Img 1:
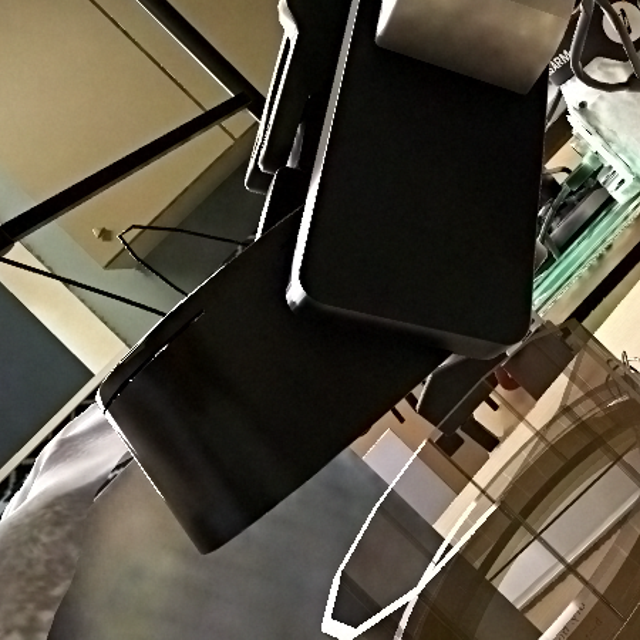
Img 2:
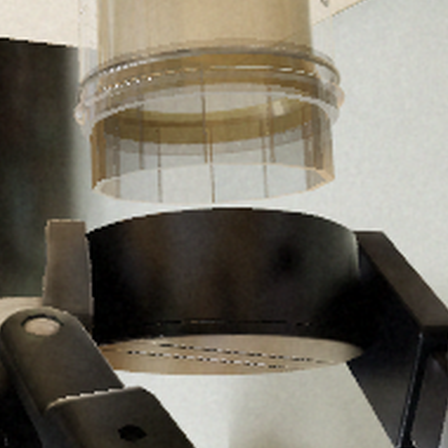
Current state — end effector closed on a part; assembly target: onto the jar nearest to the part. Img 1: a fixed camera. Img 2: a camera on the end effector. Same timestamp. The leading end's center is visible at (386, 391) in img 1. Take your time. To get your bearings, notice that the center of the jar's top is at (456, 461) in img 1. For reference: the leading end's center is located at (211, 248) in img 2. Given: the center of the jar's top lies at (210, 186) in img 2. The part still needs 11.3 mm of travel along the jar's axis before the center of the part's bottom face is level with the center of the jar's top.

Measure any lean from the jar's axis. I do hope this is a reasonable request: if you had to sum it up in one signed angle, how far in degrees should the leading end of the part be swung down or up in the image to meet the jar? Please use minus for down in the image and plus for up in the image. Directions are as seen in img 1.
+7.5°
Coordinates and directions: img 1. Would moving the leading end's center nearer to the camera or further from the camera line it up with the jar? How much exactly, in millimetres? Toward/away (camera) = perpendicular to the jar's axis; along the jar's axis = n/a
0.5 mm nearer
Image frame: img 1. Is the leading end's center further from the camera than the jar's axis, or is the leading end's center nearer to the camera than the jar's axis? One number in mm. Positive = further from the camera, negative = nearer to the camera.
0.5
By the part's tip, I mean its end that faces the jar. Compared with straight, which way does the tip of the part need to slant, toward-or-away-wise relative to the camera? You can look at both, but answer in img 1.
Away from the camera
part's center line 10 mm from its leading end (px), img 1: (333, 323)
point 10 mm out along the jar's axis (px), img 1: (394, 400)
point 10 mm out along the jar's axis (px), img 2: (213, 241)
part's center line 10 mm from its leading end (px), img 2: (214, 302)
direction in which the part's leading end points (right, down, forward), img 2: [0.01, -0.95, 0.32]
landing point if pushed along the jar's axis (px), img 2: (208, 186)
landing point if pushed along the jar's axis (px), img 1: (456, 459)
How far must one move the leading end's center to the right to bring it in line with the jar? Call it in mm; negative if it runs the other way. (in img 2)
0.3
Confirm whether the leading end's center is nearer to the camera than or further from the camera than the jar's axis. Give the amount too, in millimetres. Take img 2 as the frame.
0.3 mm nearer
